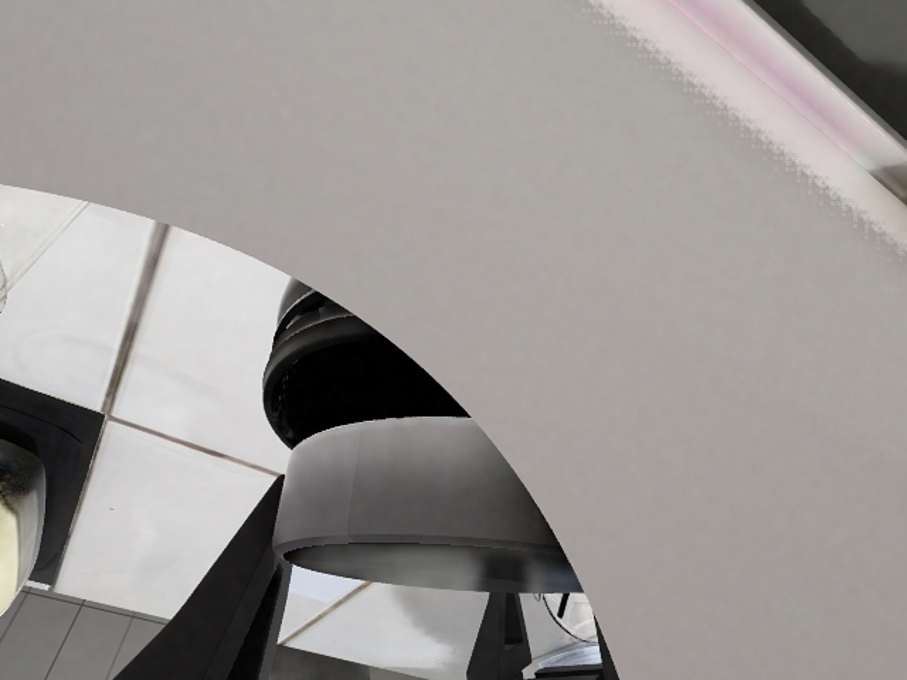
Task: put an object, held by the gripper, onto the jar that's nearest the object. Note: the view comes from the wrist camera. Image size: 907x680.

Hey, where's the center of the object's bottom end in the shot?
(465, 478)
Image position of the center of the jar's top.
(391, 423)
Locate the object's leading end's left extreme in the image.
(291, 464)
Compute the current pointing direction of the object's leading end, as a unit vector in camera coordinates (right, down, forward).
[0.06, -0.88, 0.48]
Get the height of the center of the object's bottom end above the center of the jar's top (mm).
18.6 mm
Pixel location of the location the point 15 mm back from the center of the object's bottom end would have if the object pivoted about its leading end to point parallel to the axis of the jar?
(461, 556)
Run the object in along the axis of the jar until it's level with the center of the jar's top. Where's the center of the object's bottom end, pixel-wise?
(468, 401)
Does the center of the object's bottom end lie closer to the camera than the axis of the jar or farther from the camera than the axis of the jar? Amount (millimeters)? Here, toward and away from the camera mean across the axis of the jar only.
closer, 10.8 mm
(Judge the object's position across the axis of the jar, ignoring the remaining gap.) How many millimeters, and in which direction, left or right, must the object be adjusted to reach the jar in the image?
16.2 mm, left
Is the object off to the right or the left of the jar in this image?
The right
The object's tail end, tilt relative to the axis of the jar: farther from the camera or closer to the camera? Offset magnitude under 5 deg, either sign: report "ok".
farther
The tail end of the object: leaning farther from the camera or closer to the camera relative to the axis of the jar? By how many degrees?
farther, 15.9 deg
